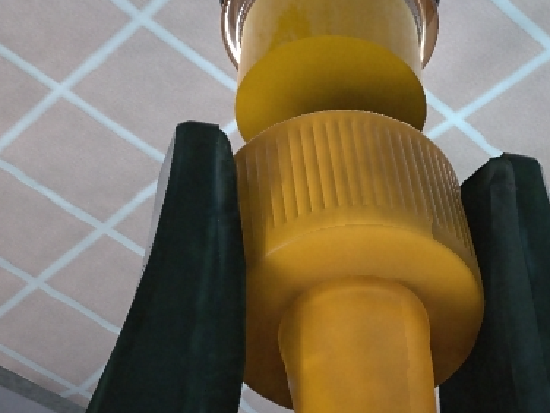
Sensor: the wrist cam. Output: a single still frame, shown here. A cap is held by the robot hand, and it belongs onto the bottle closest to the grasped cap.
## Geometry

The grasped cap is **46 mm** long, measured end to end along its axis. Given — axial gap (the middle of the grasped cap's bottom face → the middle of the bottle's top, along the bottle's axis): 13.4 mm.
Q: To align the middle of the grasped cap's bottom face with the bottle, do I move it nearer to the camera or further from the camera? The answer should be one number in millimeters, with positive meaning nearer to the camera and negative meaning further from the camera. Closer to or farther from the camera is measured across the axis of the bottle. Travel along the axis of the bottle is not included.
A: +4.9

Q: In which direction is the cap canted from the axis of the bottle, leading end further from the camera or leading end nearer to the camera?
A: further

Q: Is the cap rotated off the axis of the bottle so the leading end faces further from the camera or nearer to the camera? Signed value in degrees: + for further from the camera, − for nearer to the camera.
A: +6

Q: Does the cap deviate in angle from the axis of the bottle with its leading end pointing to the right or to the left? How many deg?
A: 5° left
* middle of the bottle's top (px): (330, 113)
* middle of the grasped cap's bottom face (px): (334, 212)
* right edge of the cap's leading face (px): (460, 205)
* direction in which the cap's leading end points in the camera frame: [-0.08, -0.52, 0.85]
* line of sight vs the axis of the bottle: 40°
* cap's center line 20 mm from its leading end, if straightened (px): (335, 343)
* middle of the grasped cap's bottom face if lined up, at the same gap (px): (330, 184)
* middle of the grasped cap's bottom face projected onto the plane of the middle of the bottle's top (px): (334, 140)
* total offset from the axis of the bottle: 4.9 mm
